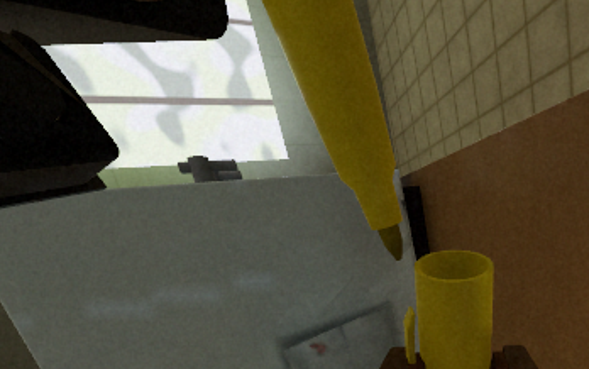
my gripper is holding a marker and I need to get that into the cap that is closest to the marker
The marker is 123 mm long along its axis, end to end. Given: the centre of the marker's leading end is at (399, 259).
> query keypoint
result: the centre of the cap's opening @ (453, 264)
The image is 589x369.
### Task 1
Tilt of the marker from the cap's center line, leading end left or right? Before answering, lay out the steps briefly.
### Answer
Leading end at (399, 259)
30 mm back along its center line: (321, 37)
If it were straight, that would be at (373, 24)
The difference has a component of 56.2 px left
At about 8.37 px/mm, that's 56.2 / 8.37 = 6.7 mm
Its tail end leans asin(6.7 / 30) = 13° that way, so its leading end points right
Answer: right
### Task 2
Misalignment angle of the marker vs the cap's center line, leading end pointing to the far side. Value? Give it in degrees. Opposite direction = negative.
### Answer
-5
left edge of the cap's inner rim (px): (418, 266)
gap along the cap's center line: 0.7 mm
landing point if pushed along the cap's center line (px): (399, 263)
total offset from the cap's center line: 9.2 mm
